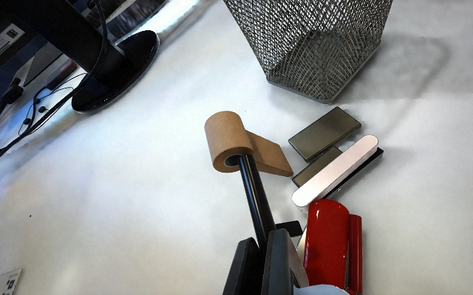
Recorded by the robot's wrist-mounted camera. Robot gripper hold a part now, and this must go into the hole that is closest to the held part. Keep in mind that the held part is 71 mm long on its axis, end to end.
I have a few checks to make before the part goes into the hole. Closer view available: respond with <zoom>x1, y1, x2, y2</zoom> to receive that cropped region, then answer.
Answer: <zoom>190, 90, 310, 210</zoom>
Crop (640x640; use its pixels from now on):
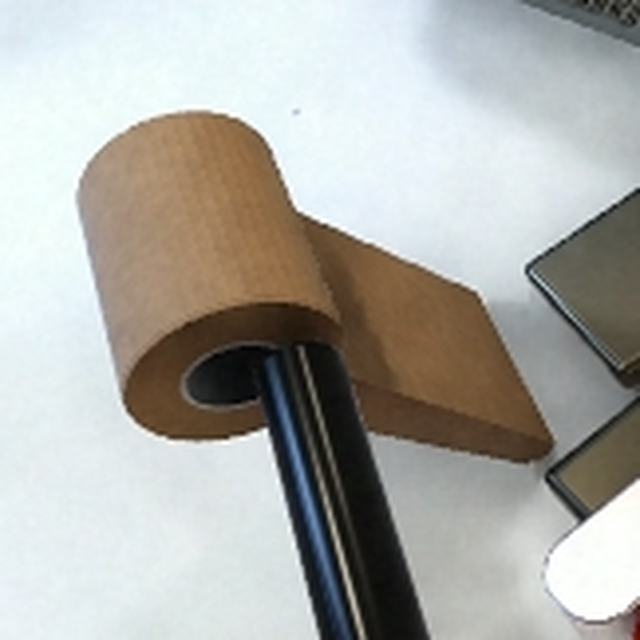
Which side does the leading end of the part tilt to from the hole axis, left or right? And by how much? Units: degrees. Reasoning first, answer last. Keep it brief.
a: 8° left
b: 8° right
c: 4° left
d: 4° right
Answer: Leading end at [297, 363]
20 mm back along its center line: [351, 556]
If it were straight, that would be at [364, 546]
The difference has a component of 15.6 px left
At about 11.62 px/mm, that's 15.6 / 11.62 = 1.3 mm
Its tail end leans asin(1.3 / 20) = 4° that way, so its leading end points right
Answer: d
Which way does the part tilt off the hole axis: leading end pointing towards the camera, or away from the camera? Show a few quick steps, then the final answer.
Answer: If it were straight, the part would be seen about 57° from end-on
It's seen about 60° from end-on
Its tail end leans 60 - 57 = 3° away from the camera, so its leading end points towards the camera
Answer: towards
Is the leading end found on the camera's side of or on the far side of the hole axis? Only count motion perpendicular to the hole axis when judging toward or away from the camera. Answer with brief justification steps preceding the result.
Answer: Leading end at [297, 363], hole at [237, 376]
Gap along the axis ≈ 3.0 mm
Pushed straight in, it lands at [289, 339]
Its miss has a component of 19.0 px towards the camera
Scale that way ≈ 5.59 px/mm
Offset = 19.0 / 5.59 = 3.4 mm
Answer: camera's side
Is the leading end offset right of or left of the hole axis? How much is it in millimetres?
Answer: right, 6.1 mm
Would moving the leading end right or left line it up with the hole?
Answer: left
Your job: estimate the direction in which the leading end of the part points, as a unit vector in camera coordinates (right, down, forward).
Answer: [-0.21, -0.81, 0.55]
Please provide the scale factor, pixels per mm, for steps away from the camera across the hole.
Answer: 5.5
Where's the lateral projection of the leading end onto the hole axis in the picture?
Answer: [245, 400]
